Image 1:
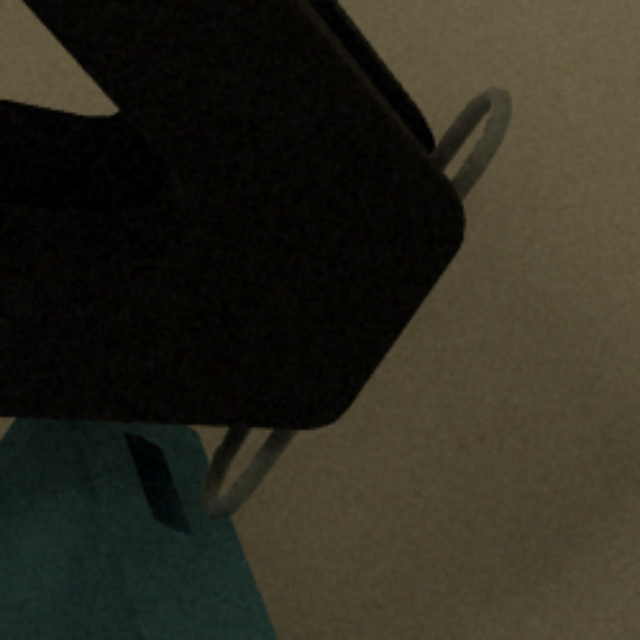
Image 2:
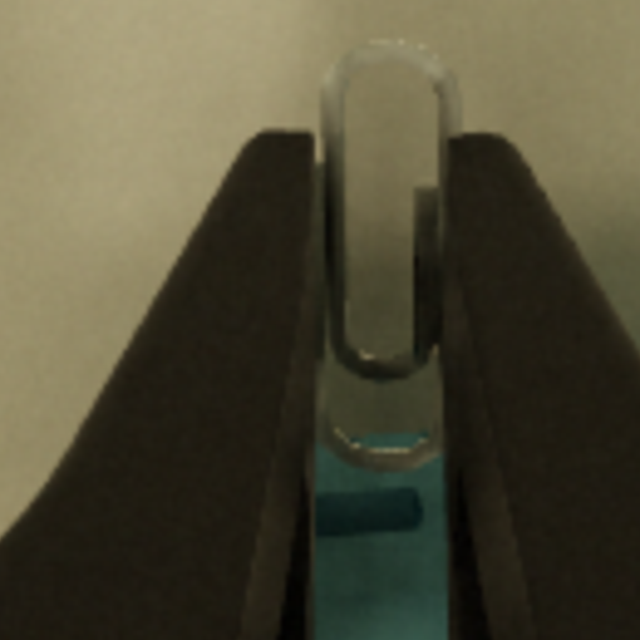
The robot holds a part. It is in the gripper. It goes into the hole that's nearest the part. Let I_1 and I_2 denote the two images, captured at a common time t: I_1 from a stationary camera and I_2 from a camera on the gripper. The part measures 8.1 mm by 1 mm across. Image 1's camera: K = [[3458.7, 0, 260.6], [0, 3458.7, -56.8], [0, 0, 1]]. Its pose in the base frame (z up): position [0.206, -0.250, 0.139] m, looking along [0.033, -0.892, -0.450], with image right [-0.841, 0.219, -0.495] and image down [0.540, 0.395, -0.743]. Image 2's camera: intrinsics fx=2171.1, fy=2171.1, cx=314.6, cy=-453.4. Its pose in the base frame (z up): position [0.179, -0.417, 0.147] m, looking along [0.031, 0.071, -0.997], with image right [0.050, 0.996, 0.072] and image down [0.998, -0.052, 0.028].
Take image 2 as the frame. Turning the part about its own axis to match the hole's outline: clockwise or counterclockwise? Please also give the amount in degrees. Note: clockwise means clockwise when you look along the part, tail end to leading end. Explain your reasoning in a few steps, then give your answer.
Across its leading end, its midline runs from [326, 465] to [434, 474]
Matched to the hole, that would run from [326, 474] to [434, 465]
So it's rolled about 11° clockwise
Answer: 11° counterclockwise

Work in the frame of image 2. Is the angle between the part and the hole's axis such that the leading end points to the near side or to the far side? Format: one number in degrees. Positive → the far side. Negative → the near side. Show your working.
Leading end at [380, 470]
20 mm back along its center line: [380, 187]
If it were straight, that would be at [380, 190]
The difference has a component of 3.0 px to the far side
At about 14.57 px/mm, that's 3.0 / 14.57 = 0.2 mm
Its tail end leans asin(0.2 / 20) = 1° that way, so its leading end points to the near side
Answer: -1

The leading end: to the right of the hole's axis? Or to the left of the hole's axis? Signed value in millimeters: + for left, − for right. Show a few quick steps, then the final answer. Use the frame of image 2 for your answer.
Leading end at [380, 470], hole at [332, 514]
Gap along the axis ≈ 0.8 mm
Pushed straight in, it lands at [380, 480]
Its miss has a component of 48.3 px right
Scale that way ≈ 18.68 px/mm
Offset = 48.3 / 18.68 = 2.6 mm
Answer: -2.6

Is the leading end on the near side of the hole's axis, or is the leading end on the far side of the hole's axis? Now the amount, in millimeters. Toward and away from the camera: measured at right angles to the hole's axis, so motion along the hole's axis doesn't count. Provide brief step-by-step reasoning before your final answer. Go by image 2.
Image 2: leading end at [380, 470], hole at [332, 514]
Image 1: leading end at [203, 511], hole at [157, 482]
Let g be the gap along the axis, d the offset away from image 2's camera, and s the offset to the right in image 2
s ≈ 2.6 mm
In image 2 it looks 2.2 mm out along the axis: 0.62 g + 0.78 d - 0.01 s = 2.2
In image 1 it looks 0.2 mm out along the axis: 0.93 g + 0.14 d - 0.34 s = 0.2
Solving: g = 0.8 mm, d = 2.2 mm
Answer: 2.2 mm to the far side

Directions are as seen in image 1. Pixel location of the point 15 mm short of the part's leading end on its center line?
[356, 297]

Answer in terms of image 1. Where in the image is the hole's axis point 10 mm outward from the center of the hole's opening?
[255, 341]

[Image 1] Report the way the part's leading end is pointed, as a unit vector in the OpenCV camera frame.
[-0.55, 0.80, 0.22]

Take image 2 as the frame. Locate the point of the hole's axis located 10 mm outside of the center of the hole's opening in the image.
[330, 380]

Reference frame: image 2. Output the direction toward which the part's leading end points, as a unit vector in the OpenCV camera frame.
[0.01, 0.89, 0.45]

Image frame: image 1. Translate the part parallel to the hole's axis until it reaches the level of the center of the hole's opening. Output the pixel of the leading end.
[195, 522]

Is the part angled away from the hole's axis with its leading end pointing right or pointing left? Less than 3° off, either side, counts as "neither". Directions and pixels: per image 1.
neither

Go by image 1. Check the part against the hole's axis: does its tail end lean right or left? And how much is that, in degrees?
1° right
